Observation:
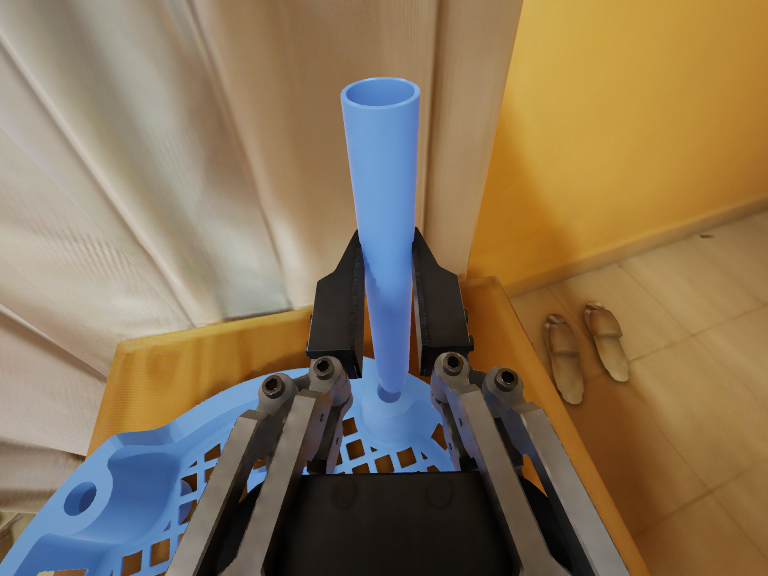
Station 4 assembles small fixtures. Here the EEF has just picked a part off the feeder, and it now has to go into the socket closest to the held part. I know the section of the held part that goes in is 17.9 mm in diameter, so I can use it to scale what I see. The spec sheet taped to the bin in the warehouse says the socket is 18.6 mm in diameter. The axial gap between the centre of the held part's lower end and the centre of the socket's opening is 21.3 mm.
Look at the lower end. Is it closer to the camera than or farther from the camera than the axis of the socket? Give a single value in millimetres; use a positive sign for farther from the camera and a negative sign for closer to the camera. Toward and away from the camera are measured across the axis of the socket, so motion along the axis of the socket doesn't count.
-0.6
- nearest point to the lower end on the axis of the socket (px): [389, 380]
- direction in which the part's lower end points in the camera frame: [0.04, 0.64, 0.77]
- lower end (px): [393, 380]
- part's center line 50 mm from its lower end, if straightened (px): [392, 349]

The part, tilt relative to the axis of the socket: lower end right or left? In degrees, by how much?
0°
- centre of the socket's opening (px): [389, 390]
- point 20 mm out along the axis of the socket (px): [389, 380]
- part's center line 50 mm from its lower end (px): [391, 344]
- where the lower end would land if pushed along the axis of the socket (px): [393, 390]

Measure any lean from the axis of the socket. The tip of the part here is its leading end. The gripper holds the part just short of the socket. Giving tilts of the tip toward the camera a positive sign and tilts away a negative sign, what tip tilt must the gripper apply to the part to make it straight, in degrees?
-4°

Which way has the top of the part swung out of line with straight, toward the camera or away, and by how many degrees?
Away from the camera, 4°

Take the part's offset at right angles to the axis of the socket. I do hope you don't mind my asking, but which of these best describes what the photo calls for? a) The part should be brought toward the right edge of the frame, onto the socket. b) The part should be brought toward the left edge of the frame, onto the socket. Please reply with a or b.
b

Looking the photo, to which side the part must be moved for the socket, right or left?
Left
